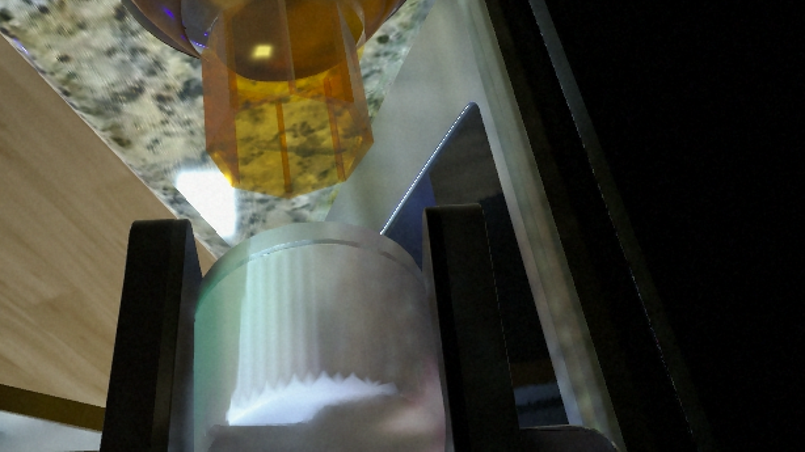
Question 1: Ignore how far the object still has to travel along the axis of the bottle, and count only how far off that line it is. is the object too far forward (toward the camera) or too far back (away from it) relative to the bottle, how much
too far forward, 5.8 mm
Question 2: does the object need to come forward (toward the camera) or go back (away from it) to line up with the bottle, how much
back, 5.8 mm
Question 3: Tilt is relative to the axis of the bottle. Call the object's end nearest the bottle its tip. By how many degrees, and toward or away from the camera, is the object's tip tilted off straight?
10.1 degrees, away from the camera.
